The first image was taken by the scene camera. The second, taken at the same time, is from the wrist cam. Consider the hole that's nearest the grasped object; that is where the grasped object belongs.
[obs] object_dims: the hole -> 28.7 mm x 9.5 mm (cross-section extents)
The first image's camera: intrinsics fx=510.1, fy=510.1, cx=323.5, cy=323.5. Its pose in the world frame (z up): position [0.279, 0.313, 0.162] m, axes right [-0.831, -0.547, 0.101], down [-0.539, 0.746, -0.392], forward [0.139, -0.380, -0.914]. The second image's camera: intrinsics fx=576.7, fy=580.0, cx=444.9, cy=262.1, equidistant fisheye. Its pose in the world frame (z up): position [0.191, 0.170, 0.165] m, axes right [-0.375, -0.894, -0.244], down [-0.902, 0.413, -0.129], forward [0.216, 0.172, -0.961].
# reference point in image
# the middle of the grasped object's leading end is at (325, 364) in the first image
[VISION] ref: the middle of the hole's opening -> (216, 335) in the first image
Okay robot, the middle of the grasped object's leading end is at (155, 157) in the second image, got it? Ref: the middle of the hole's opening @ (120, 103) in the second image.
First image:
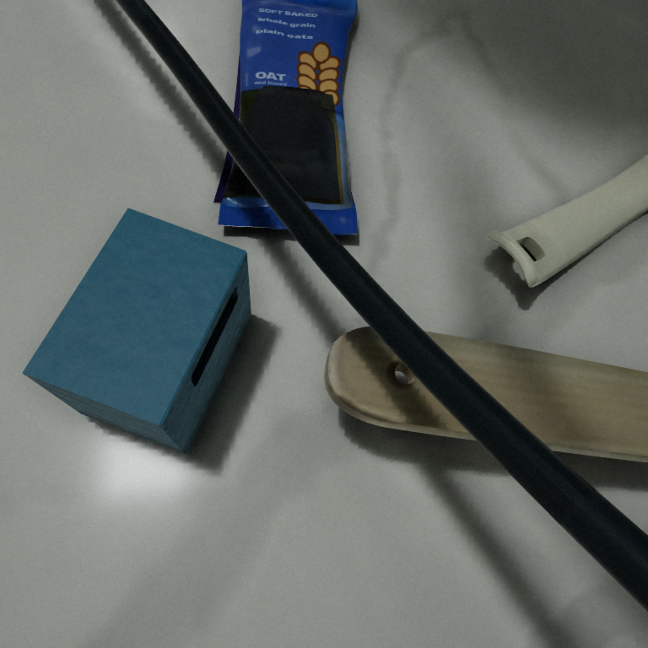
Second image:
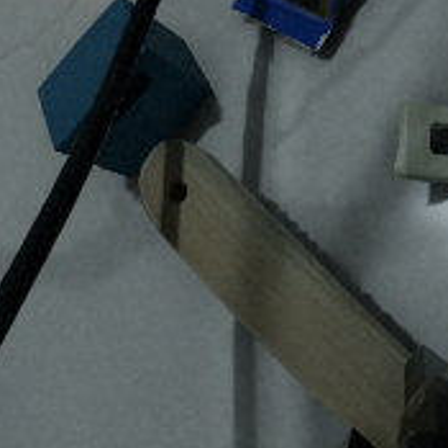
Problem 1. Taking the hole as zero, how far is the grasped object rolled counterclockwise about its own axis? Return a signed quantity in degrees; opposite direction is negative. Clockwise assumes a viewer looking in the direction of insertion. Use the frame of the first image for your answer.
0

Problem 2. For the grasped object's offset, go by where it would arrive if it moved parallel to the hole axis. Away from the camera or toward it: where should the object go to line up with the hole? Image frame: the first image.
Toward it

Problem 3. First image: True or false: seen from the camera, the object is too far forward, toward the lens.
False

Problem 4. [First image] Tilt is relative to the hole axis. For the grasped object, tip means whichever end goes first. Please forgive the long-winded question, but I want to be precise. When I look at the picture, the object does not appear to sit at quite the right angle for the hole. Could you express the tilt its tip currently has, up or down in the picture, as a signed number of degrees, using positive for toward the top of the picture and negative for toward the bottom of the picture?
-10°

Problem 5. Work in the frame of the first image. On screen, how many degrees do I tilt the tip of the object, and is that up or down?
10°, up

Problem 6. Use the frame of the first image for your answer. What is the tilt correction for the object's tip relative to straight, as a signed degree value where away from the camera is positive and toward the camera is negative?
+5°

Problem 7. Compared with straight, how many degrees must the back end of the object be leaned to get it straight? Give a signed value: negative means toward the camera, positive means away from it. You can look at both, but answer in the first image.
-5°

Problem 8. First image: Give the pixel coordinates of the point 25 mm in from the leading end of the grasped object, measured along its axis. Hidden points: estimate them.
(415, 380)

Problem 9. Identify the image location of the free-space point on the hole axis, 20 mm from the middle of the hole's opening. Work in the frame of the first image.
(285, 361)

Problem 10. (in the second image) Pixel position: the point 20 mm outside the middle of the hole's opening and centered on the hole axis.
(136, 142)

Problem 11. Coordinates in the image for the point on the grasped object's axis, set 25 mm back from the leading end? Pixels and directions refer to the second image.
(195, 203)

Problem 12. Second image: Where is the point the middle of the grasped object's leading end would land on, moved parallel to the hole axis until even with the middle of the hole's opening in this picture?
(128, 97)

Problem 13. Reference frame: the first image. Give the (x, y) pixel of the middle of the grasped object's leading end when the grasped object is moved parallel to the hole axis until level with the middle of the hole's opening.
(221, 325)

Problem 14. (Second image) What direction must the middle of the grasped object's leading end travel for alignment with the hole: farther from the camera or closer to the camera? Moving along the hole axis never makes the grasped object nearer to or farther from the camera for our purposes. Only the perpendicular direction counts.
farther

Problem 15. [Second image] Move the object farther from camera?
Yes
